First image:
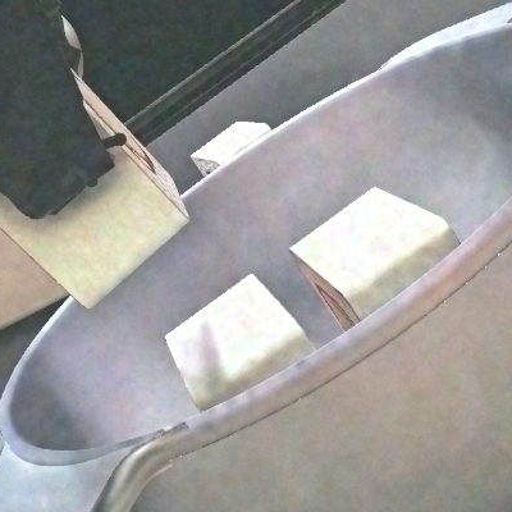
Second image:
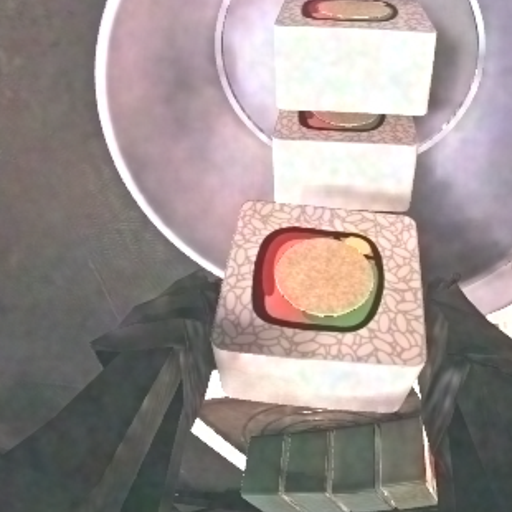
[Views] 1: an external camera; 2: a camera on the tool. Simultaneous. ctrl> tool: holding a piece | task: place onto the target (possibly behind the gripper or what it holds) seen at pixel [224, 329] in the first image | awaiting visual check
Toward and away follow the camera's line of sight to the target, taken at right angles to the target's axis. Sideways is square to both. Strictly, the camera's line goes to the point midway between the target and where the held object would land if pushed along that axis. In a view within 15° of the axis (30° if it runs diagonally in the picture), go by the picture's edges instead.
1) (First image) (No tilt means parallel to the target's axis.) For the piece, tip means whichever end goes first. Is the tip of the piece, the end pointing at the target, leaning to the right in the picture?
Yes
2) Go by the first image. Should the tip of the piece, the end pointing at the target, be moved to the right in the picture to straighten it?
No
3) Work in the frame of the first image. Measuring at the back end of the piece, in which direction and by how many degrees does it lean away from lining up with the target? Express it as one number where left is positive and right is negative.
+7°
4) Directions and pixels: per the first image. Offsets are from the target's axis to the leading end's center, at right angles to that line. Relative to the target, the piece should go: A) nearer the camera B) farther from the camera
A
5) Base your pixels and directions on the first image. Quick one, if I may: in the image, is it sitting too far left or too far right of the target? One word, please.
right
